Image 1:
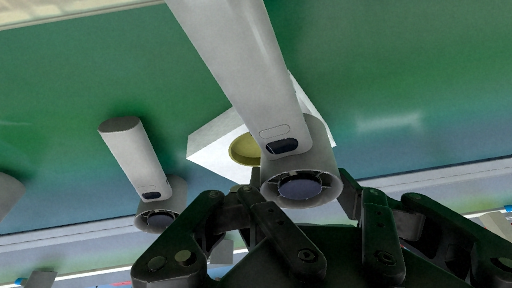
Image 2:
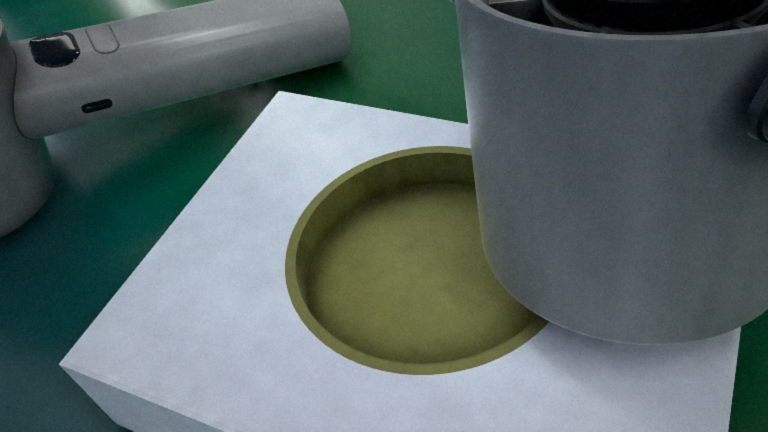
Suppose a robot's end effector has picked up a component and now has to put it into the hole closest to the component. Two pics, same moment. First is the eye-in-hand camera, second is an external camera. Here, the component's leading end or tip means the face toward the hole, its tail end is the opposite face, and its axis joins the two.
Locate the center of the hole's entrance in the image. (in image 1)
(259, 150)
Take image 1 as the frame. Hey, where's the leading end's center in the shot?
(293, 136)
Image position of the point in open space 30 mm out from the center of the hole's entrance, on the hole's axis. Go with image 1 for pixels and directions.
(264, 176)
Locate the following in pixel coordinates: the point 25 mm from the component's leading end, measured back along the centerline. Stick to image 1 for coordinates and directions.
(296, 159)
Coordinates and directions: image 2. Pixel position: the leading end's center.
(628, 233)
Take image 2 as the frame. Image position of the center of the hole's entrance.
(426, 244)
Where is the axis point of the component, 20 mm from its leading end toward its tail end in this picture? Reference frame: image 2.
(636, 146)
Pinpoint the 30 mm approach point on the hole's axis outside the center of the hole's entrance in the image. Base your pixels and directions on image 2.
(412, 139)
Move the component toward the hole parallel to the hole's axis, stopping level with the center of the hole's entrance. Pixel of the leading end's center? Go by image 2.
(622, 262)
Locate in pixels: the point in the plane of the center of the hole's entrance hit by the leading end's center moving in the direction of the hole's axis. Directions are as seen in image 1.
(290, 128)
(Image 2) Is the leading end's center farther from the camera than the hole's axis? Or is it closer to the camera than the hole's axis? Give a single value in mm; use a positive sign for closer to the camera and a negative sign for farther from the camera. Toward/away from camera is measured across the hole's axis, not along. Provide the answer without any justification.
3.3
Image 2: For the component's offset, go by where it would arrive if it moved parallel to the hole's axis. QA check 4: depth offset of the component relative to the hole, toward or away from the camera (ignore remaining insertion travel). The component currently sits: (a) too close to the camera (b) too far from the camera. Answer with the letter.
a
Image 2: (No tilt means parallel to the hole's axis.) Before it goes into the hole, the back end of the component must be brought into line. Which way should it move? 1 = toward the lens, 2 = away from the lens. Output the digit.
1
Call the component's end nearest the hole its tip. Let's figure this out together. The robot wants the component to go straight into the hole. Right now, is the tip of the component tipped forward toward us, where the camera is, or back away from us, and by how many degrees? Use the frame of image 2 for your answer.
Forward toward us, 8 degrees.
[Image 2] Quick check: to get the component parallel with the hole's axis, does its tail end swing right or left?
right
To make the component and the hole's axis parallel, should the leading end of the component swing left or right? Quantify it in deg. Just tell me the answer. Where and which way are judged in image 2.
2° left
